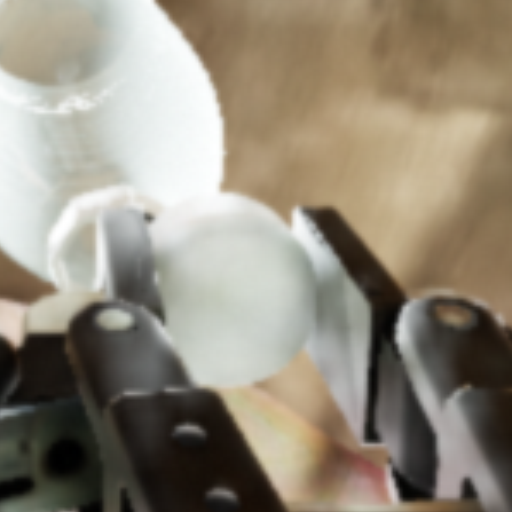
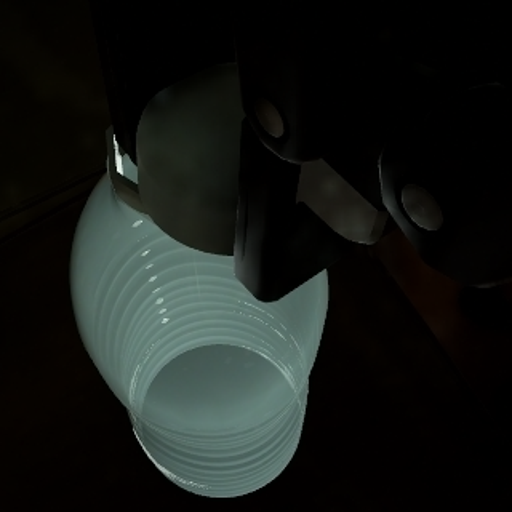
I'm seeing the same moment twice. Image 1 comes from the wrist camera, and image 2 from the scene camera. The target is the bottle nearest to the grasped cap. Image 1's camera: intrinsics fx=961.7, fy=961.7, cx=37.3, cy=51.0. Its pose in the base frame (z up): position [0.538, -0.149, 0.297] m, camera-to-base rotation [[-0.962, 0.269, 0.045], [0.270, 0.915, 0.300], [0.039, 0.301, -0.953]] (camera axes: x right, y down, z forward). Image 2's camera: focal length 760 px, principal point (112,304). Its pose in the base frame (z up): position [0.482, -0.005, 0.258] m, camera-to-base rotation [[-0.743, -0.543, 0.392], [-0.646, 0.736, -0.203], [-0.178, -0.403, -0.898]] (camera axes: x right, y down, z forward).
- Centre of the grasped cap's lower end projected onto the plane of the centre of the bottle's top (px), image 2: (231,197)
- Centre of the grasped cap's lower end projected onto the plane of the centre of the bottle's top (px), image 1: (209,260)
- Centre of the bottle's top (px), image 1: (120,268)
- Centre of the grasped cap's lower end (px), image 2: (230,180)
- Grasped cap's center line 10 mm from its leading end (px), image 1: (227,299)
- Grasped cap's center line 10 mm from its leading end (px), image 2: (235,137)
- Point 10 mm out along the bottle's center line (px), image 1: (127,299)
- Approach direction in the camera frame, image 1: [-0.04, -0.30, 0.95]
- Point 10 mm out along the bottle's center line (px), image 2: (165,105)
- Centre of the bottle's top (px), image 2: (171,141)
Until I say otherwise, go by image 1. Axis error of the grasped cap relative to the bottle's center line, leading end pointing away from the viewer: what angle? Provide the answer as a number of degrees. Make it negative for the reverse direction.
9
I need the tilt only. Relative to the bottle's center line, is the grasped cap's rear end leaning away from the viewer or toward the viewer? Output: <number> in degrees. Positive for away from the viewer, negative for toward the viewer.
-9
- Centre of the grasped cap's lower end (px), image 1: (215,275)
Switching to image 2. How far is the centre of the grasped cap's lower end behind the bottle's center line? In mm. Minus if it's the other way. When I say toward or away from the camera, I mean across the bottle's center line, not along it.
-12.9
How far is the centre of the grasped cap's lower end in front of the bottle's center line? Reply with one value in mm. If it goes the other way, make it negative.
12.9
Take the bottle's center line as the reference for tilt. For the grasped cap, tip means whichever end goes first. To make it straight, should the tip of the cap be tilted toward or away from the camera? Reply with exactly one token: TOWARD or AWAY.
AWAY
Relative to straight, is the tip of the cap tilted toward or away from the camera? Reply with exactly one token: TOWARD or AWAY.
TOWARD
